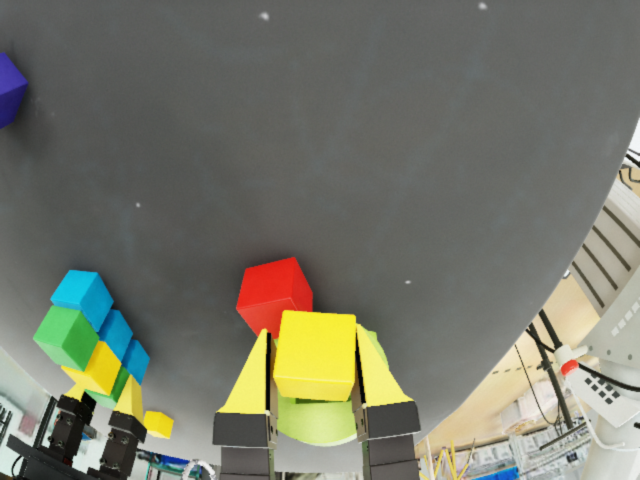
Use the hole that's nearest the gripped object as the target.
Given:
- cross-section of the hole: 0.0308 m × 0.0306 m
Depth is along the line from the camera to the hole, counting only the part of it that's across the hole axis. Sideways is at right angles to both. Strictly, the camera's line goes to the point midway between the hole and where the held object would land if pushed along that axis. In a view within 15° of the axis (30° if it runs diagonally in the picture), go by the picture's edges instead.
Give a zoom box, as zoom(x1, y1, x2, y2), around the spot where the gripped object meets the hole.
zoom(260, 330, 390, 460)
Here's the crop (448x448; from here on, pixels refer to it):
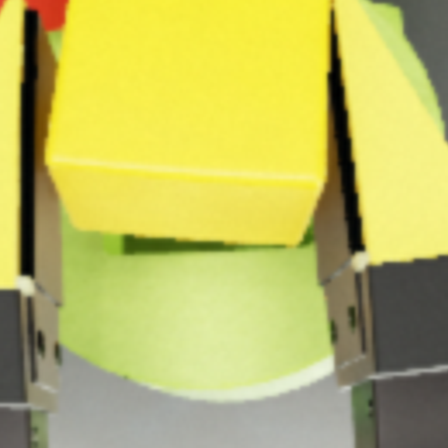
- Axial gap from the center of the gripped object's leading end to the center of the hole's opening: 17 mm
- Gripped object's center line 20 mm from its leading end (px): (194,84)

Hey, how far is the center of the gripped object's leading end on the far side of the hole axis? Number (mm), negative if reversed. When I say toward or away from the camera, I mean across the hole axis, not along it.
-2

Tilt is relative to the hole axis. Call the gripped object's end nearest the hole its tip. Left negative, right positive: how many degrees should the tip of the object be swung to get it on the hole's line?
7°

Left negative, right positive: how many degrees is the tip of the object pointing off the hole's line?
-7°
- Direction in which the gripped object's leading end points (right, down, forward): [-0.01, 0.68, 0.74]
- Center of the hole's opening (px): (205,155)

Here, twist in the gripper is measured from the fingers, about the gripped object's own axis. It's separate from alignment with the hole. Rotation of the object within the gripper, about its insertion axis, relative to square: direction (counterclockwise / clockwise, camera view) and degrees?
clockwise, 6°
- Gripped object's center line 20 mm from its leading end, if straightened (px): (175,89)

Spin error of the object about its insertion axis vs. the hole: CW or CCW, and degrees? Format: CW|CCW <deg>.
CW 6
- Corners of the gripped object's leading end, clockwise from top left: (97,30), (308,45), (301,247), (71,230)
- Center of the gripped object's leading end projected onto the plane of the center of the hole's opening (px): (207,168)
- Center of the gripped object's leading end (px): (194,136)
